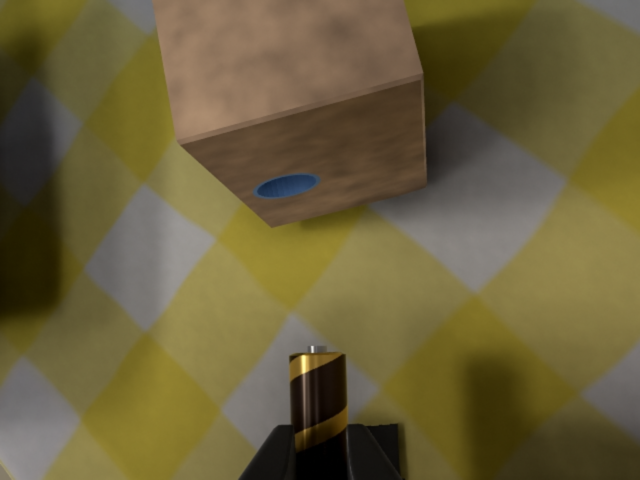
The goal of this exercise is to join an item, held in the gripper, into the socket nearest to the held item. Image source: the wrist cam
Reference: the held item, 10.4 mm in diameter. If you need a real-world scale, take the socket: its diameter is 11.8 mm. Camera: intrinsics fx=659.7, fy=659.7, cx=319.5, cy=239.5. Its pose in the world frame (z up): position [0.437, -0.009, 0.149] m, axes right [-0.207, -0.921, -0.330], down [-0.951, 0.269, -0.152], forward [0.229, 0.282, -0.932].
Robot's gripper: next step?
Tilt the item's back end 10.4° right and 4.5° towards the camera, pivoting on its leading end. Shift the item 0.5 mm right and 1.8 mm away from the camera. Then slide it straight in.
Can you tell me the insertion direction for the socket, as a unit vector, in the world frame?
[1.00, 0.00, 0.00]
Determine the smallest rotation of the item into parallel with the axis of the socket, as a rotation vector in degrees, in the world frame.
[0, 1, 11]
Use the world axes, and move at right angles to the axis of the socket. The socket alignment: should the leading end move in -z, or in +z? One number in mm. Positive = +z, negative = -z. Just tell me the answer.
-1.9
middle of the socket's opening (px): (286, 186)
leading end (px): (317, 345)
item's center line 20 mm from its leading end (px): (320, 459)
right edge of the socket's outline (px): (316, 180)
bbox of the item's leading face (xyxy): [290, 345, 344, 346]
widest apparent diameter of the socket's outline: 60 px
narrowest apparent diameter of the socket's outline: 19 px
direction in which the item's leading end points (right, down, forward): [-0.03, -0.99, 0.16]
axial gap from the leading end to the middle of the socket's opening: 31.6 mm
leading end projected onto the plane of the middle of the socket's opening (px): (283, 184)
